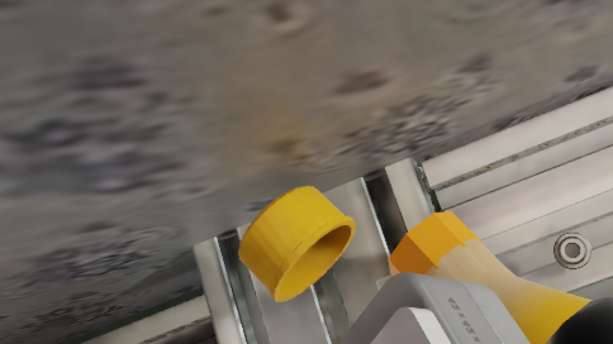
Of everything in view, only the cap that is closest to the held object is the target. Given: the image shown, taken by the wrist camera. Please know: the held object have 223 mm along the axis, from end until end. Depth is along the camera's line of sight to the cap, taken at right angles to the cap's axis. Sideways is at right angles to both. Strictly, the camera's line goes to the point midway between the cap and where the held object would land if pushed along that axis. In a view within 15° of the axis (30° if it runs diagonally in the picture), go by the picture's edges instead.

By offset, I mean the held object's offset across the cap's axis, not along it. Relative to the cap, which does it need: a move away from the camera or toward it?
toward
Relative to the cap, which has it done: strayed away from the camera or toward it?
away
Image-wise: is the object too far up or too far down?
Too far up
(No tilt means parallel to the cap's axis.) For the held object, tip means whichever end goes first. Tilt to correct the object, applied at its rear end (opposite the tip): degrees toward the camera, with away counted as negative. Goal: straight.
-9°
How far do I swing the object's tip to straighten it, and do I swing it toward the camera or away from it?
9°, toward the camera
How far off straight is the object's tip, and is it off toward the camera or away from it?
9°, away from the camera
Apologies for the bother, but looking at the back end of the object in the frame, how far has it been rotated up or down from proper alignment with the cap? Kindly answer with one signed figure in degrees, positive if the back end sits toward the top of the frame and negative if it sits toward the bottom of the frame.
-5°
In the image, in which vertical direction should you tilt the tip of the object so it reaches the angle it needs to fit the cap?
Down
